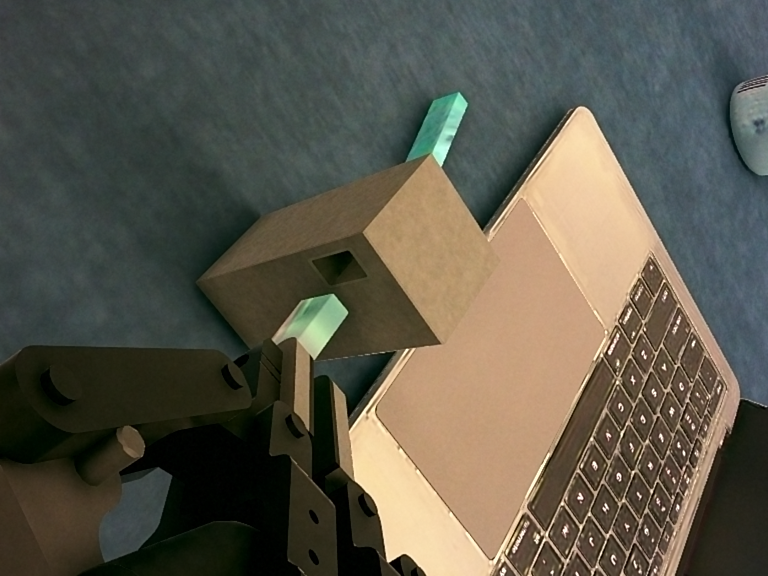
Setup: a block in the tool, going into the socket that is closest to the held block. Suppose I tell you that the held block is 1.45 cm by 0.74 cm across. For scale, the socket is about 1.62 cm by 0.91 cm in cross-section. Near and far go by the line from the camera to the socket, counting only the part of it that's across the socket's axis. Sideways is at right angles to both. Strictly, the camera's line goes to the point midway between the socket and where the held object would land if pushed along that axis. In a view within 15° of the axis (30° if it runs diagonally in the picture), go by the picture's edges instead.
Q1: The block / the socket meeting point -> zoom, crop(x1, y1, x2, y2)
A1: crop(290, 200, 420, 330)
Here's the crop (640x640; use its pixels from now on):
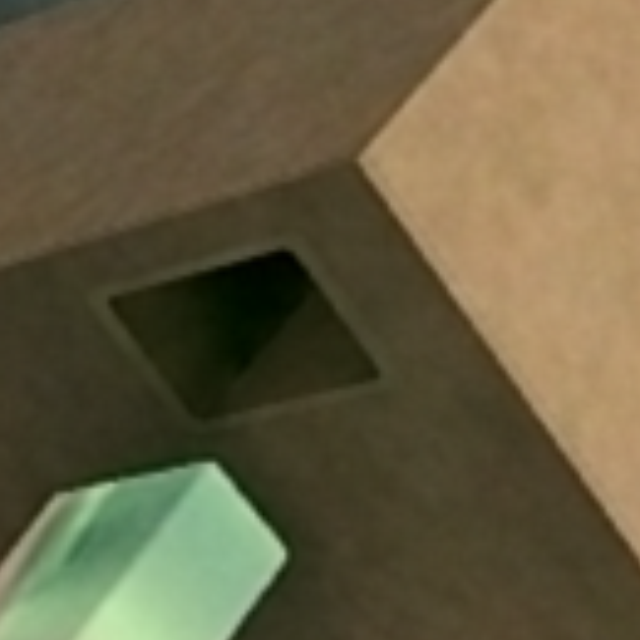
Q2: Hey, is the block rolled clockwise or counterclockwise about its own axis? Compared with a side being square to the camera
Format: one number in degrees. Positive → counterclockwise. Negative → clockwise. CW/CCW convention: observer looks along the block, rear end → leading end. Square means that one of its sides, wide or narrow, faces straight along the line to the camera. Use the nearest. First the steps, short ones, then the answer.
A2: Across its leading end, its midline runs from [132, 473] to [211, 568]
Square to the camera, that would run from [119, 481] to [225, 561]
So it's rolled about 25° clockwise
Answer: -25
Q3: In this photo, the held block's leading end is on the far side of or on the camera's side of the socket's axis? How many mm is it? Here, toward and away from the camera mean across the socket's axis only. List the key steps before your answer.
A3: Leading end at [172, 521], socket at [241, 337]
Gap along the axis ≈ 5.6 mm
Pushed straight in, it lands at [225, 457]
Its miss has a component of 102.0 px away from the camera
Scale that way ≈ 10.21 px/mm
Offset = 102.0 / 10.21 = 10.0 mm
Answer: Far side, 10.0 mm
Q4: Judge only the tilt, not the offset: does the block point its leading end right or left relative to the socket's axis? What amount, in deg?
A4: Left, 2 degrees
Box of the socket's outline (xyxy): [103, 246, 385, 423]
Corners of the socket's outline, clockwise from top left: [103, 299], [290, 246], [385, 377], [196, 423]
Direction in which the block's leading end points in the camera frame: [0.48, -0.67, 0.56]
